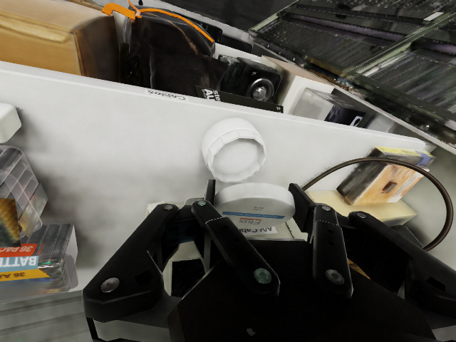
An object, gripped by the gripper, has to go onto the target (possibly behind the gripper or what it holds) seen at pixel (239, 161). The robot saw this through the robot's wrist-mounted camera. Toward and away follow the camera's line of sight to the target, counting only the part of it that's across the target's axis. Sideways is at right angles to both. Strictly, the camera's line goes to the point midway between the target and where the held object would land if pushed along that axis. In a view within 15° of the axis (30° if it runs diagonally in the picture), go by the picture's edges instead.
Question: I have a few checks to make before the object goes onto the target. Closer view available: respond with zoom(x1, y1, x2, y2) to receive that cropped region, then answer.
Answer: zoom(180, 90, 330, 240)
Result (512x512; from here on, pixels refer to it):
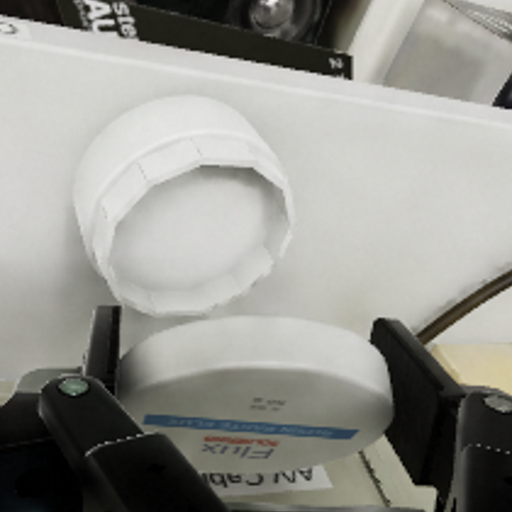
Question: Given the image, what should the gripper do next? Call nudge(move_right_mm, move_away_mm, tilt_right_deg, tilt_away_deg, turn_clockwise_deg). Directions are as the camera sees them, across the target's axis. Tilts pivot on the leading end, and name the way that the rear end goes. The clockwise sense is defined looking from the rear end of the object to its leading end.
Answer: nudge(5.0, -4.6, 20, -5, 0)
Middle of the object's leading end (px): (246, 380)
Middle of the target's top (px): (201, 245)
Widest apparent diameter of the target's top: 205 px
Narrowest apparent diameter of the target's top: 145 px
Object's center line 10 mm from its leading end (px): (248, 420)
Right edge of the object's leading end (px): (386, 362)
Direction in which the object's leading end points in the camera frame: [0.01, -0.82, 0.57]
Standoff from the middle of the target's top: 43.1 mm
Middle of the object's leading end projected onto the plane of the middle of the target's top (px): (190, 263)
